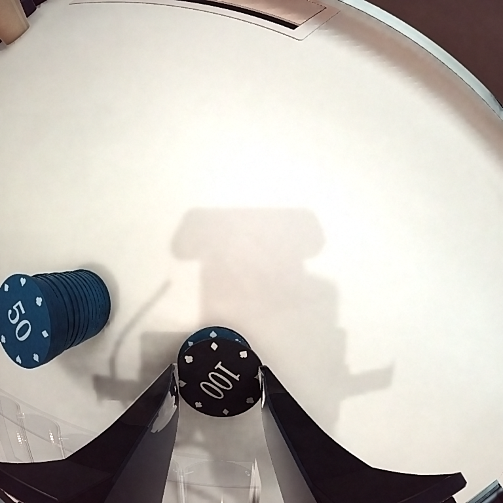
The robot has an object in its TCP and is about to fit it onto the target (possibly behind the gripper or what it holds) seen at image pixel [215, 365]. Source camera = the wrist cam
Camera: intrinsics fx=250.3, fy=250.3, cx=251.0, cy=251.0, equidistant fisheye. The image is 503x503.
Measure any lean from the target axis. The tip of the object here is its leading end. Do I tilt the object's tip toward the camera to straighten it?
No.
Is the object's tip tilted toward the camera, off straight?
Yes.
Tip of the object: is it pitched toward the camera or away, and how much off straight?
Toward, 6°
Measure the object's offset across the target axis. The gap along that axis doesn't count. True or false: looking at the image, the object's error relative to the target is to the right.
True
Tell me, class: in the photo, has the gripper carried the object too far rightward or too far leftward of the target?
It has carried it too far rightward.
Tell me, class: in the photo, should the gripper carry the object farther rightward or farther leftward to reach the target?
It should carry it farther leftward.
